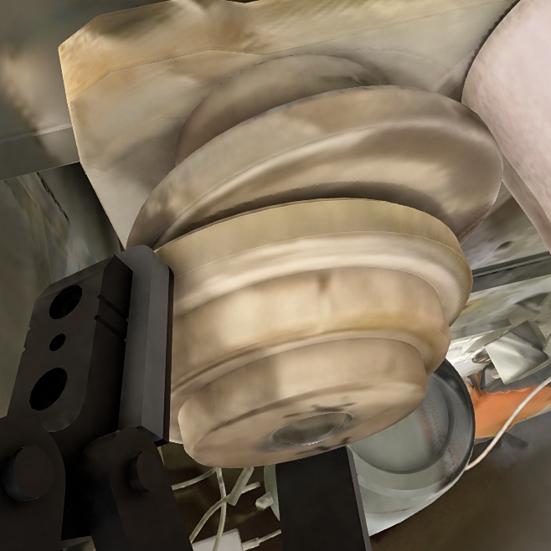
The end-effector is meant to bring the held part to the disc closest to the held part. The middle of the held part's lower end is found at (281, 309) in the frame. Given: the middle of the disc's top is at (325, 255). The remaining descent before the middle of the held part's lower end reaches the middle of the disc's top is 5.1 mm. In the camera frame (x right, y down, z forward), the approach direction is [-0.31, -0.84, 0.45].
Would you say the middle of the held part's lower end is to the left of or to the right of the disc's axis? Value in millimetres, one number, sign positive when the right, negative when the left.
-15

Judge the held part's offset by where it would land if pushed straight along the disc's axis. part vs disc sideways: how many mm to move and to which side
15 mm, right

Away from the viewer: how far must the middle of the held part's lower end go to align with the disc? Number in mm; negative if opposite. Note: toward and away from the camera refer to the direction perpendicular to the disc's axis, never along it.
-12

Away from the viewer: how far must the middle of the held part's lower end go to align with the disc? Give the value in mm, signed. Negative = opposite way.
-12

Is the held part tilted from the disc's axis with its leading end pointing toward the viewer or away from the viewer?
away

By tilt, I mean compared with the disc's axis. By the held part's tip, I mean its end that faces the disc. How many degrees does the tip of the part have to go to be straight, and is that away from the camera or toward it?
4.2°, toward the camera

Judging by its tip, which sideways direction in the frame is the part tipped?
Right

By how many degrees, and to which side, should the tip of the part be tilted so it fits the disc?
3.4° to the left

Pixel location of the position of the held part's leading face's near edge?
(235, 210)

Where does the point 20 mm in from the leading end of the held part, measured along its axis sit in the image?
(299, 381)

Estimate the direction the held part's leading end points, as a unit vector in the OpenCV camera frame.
[-0.24, -0.82, 0.51]

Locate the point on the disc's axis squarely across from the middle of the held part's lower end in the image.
(332, 273)

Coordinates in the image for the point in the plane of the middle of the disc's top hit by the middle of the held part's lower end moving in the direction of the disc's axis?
(275, 292)

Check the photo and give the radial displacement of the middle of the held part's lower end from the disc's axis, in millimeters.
19
